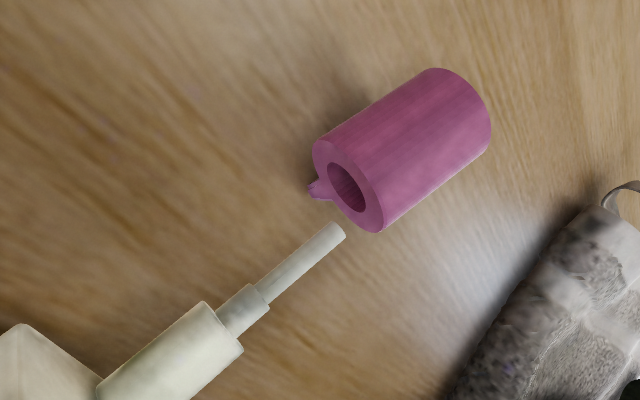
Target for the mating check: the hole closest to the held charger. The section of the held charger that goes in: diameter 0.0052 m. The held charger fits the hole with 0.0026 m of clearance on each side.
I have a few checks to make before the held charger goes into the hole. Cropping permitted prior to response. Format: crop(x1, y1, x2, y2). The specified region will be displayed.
crop(220, 0, 550, 330)
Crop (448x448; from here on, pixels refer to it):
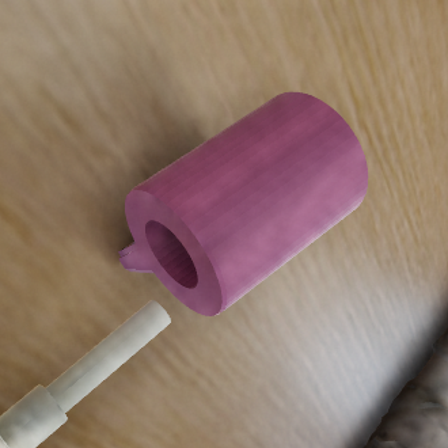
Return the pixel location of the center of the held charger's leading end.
(160, 311)
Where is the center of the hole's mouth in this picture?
(170, 254)
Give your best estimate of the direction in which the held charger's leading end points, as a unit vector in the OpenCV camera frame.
[0.75, -0.60, 0.29]
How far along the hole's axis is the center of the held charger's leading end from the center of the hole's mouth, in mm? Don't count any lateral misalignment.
5.8 mm
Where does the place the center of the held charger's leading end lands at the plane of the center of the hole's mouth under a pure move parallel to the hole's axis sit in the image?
(196, 285)
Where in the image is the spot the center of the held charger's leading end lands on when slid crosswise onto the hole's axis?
(134, 280)
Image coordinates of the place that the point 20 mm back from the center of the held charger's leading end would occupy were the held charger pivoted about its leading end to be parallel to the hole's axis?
(24, 412)
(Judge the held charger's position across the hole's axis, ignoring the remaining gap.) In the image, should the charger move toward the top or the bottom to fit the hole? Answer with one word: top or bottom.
top
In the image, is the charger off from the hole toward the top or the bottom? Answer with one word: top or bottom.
bottom
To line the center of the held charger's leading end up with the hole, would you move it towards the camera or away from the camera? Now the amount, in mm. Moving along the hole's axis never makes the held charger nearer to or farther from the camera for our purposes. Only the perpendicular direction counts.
Away, 1.0 mm
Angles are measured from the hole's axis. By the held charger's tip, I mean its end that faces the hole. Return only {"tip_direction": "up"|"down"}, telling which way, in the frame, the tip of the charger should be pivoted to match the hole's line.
{"tip_direction": "down"}
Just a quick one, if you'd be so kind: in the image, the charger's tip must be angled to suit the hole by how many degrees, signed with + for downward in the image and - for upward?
+3°
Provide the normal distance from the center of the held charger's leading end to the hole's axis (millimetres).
5.1 mm
